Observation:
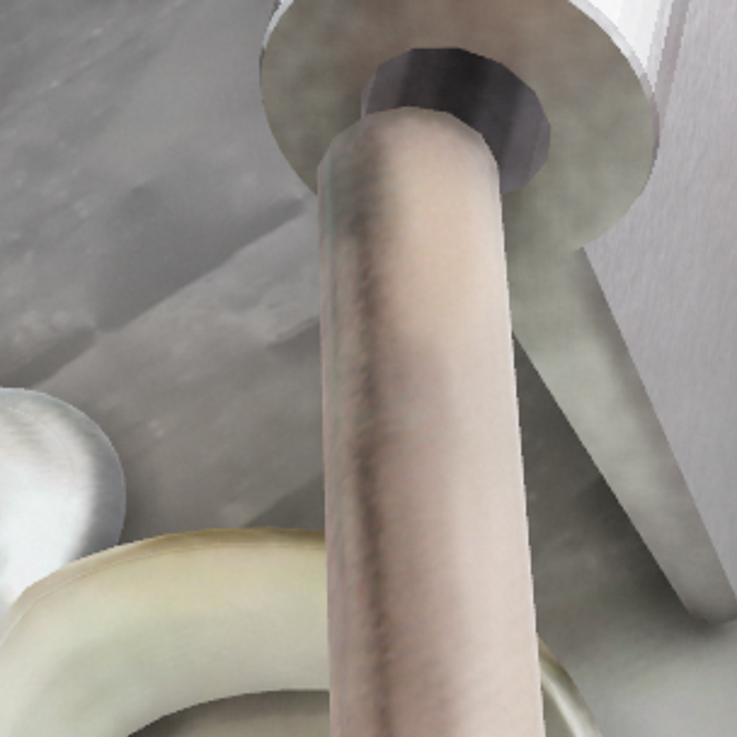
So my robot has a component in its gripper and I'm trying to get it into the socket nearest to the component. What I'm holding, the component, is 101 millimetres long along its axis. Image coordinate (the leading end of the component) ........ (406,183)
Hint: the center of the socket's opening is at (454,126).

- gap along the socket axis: 4.4 mm
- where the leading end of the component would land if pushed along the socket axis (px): (422,125)

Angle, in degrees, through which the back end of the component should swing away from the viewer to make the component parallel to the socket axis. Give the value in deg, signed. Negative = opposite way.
9

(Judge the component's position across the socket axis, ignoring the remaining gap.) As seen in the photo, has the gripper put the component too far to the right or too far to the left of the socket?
It has put it too far to the left.

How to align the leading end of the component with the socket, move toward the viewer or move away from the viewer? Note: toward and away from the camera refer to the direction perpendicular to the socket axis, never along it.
toward

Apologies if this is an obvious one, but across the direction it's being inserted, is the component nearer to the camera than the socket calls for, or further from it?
further
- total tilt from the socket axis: 16 degrees
